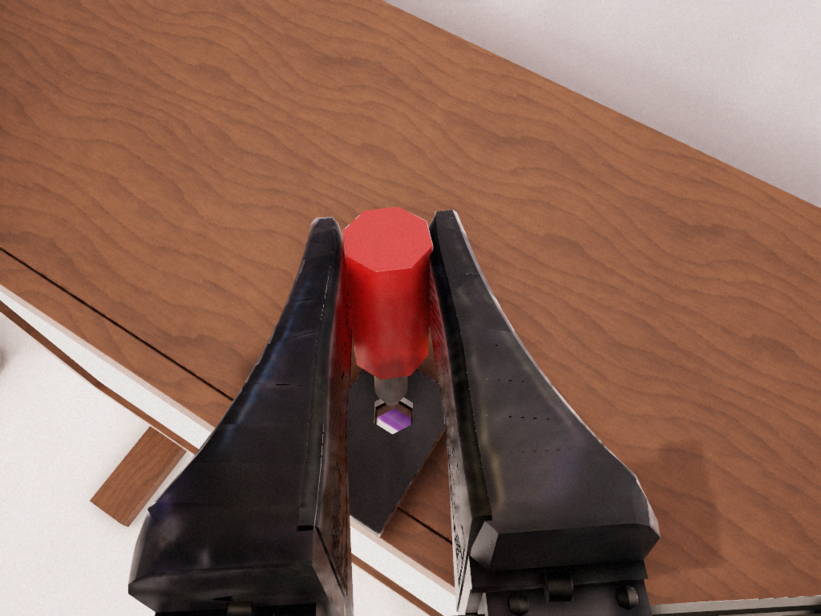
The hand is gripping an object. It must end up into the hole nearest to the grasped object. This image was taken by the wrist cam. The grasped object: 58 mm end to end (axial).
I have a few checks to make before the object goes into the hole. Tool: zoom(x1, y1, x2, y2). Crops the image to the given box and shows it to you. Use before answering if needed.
zoom(330, 330, 500, 500)
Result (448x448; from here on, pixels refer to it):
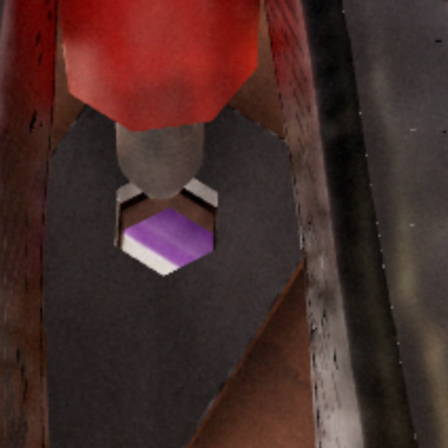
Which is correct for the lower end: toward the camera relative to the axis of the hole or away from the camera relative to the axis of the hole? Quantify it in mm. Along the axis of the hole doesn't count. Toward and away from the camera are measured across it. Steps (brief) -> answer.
Lower end at [161, 181], hole at [166, 218]
Gap along the axis ≈ 2.0 mm
Pushed straight in, it lands at [161, 188]
Its miss has a component of 31.0 px away from the camera
Scale that way ≈ 10.1 px/mm
Offset = 31.0 / 10.1 = 3.1 mm
Final answer: 3.1 mm away
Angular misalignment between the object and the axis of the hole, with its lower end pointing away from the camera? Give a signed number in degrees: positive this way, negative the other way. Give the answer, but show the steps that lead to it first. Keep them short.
Lower end at [161, 181]
20 mm back along its center line: [158, 63]
If it were straight, that would be at [160, 111]
The difference has a component of 50.7 px away from the camera
At about 10.96 px/mm, that's 50.7 / 10.96 = 4.6 mm
Its back end leans asin(4.6 / 20) = 13° that way, so its lower end points toward the camera
Final answer: -13
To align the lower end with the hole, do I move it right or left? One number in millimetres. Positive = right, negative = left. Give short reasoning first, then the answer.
Lower end at [161, 181], hole at [166, 218]
Gap along the axis ≈ 2.0 mm
Pushed straight in, it lands at [161, 188]
Its miss has a component of 5.0 px left
Scale that way ≈ 10.43 px/mm
Offset = 5.0 / 10.43 = 0.5 mm
Final answer: 0.5
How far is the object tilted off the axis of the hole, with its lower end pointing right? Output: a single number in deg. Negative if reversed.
0
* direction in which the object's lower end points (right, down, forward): [-0.01, 0.62, 0.79]
